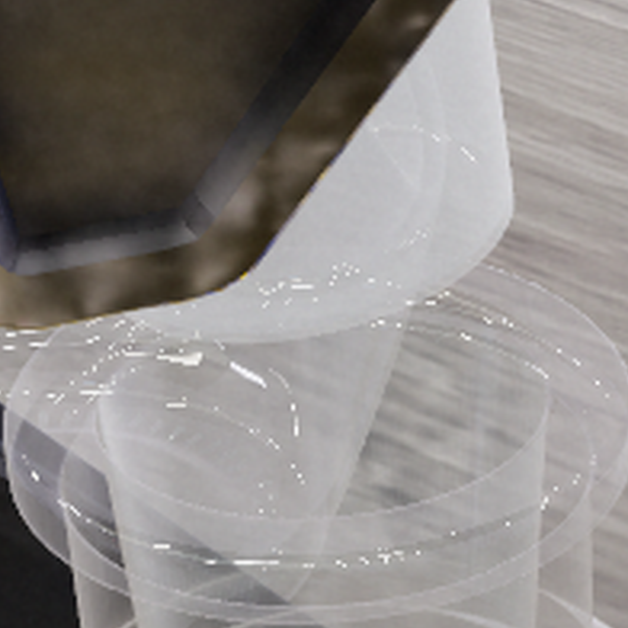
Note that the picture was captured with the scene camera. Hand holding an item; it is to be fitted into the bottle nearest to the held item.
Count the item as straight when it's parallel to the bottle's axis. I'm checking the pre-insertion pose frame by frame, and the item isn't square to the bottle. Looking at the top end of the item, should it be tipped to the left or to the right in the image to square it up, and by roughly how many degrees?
To the right, about 9°
